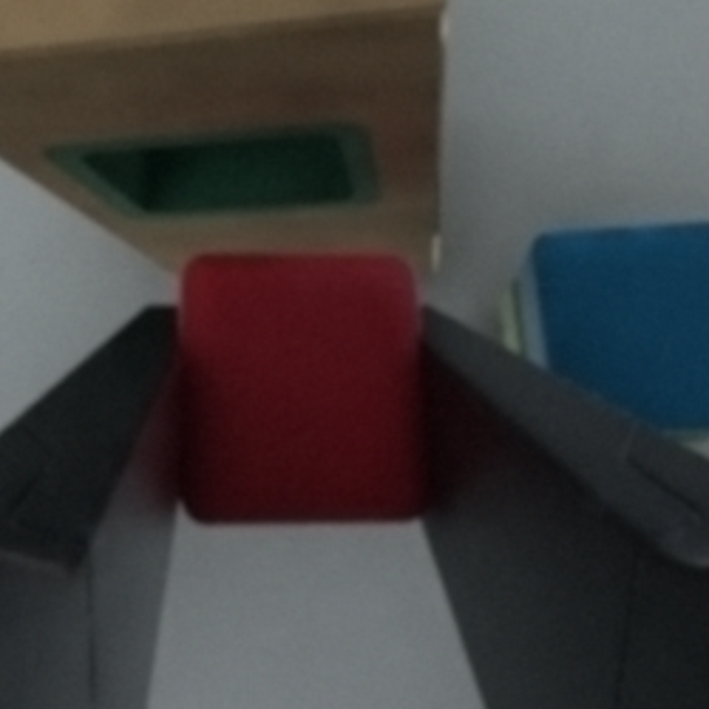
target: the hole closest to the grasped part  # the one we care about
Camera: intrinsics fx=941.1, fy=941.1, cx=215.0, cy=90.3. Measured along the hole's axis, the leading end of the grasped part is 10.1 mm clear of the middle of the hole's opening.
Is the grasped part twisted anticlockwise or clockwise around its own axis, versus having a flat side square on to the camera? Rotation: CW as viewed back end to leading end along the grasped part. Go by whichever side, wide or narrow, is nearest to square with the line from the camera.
clockwise
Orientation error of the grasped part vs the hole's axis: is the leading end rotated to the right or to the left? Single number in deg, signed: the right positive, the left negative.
1
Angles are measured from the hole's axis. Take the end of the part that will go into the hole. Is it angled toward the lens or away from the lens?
Toward the lens
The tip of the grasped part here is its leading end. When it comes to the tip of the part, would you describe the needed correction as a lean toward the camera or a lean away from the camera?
Away
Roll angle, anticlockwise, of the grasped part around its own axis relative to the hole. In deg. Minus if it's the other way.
-16
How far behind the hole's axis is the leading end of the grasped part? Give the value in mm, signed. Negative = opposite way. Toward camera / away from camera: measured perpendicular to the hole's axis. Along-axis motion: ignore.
0
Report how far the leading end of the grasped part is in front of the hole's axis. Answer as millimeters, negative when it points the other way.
0
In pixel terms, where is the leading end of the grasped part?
[286, 262]
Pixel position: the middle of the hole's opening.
[228, 179]
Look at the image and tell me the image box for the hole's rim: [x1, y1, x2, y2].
[71, 132, 357, 215]
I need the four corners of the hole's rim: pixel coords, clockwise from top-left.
[71, 153], [336, 132], [357, 200], [146, 215]
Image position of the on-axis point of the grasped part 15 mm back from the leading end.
[289, 397]
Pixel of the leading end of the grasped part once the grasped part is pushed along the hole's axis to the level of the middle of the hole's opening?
[282, 178]
